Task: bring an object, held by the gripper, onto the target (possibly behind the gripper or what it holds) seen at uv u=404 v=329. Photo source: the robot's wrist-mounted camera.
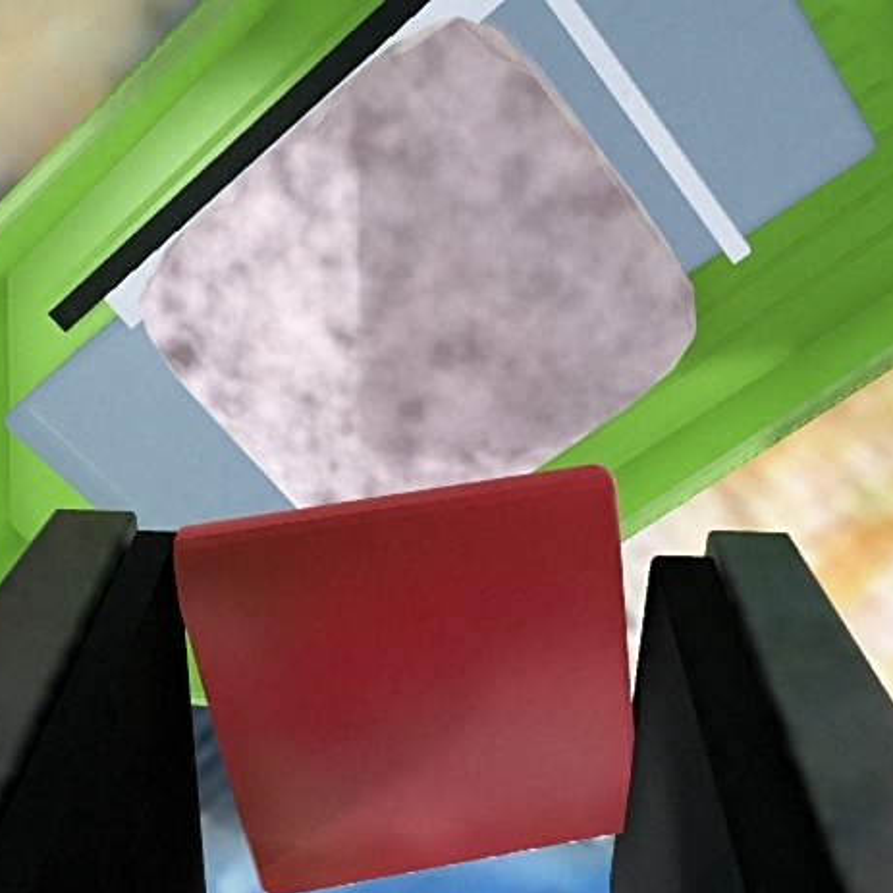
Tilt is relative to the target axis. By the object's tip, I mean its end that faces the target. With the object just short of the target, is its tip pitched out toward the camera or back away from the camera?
Back away from the camera
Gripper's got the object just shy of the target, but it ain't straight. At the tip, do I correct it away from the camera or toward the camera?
Toward
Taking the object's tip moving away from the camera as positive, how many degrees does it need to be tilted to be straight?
-2.8°
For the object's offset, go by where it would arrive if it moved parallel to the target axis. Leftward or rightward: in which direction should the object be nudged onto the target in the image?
Leftward
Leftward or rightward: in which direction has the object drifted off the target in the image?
Rightward
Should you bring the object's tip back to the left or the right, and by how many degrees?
The right, 6.2°
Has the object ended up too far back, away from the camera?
Yes
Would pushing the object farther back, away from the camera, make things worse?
Yes
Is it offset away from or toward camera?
Away
